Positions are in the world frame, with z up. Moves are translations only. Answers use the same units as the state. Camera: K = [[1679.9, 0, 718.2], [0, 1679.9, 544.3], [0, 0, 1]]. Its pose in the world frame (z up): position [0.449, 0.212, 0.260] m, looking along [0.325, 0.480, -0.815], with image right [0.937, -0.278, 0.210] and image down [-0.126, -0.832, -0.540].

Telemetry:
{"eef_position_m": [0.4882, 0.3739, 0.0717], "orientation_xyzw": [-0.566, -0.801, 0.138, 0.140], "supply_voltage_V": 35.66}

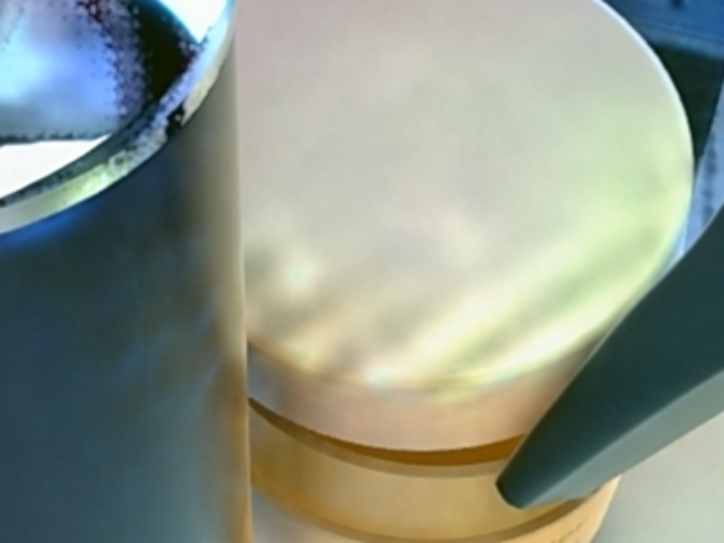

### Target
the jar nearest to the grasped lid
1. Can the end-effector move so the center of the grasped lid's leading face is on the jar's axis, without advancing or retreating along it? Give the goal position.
[0.4887, 0.3710, 0.0717]
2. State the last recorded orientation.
[-0.566, -0.801, 0.138, 0.140]
